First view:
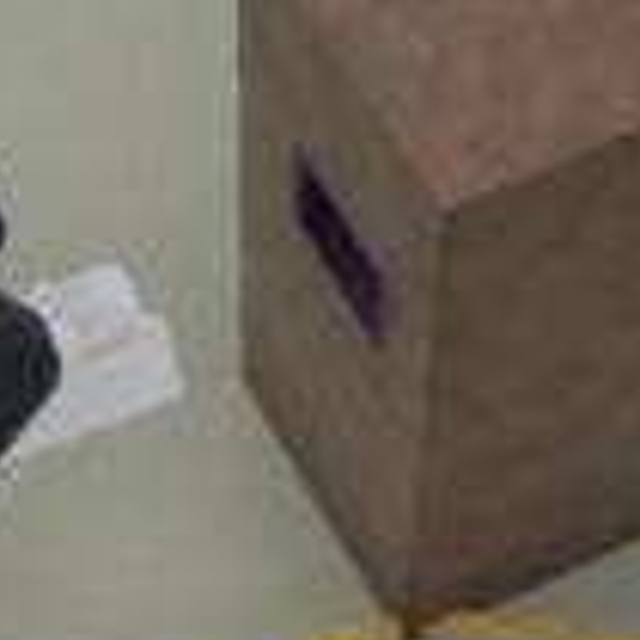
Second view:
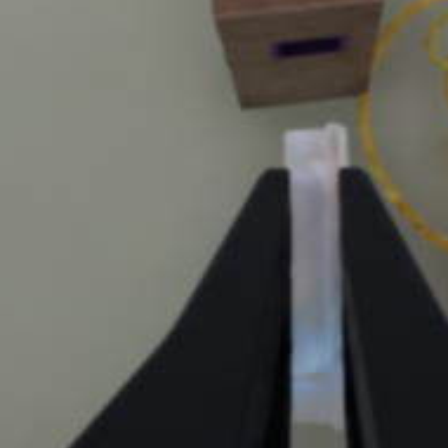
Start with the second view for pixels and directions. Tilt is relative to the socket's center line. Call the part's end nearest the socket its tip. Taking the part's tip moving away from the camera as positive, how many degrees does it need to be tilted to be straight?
4°
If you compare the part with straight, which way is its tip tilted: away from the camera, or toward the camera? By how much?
Toward the camera, 4 degrees
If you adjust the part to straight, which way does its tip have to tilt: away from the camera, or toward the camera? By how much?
Away from the camera, 4 degrees
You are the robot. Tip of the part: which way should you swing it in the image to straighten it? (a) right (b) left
b
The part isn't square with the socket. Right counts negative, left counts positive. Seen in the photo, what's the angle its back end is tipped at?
5°
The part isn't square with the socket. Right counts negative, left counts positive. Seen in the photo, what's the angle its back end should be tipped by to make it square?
-5°
